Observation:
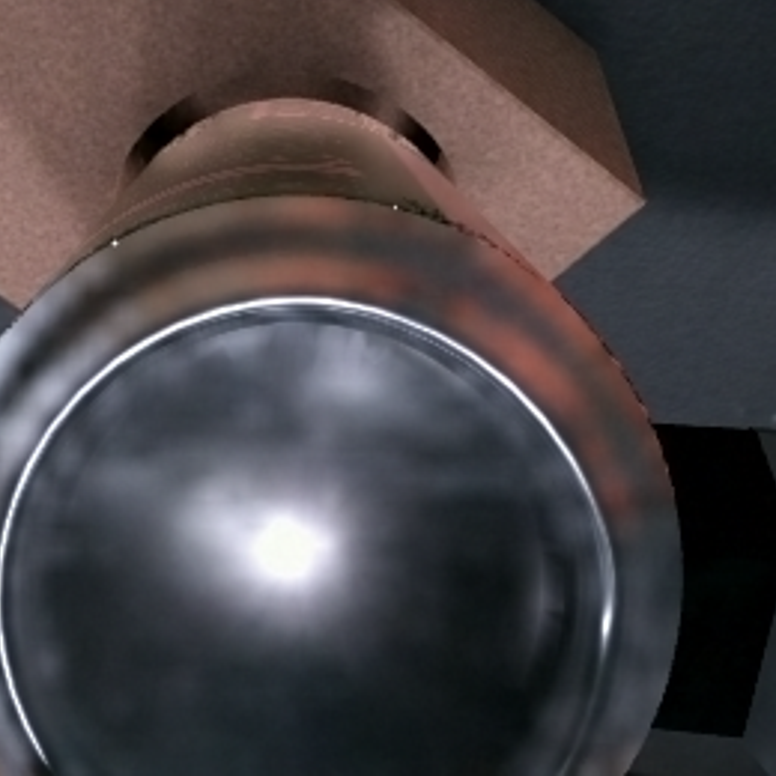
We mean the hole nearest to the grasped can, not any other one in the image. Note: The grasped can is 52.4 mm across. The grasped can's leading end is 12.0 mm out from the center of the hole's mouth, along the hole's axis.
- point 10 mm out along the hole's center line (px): (285, 263)
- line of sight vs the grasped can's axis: 9°
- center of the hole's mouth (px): (285, 226)
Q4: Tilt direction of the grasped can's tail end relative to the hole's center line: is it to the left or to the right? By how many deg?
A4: 0°
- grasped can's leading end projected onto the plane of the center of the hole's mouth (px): (290, 227)
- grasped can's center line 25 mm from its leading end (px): (290, 303)
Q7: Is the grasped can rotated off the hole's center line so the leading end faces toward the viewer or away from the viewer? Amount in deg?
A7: away, 26°
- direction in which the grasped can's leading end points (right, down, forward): [0.08, -0.03, 1.00]
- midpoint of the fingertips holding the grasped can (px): (296, 449)
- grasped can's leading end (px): (289, 273)
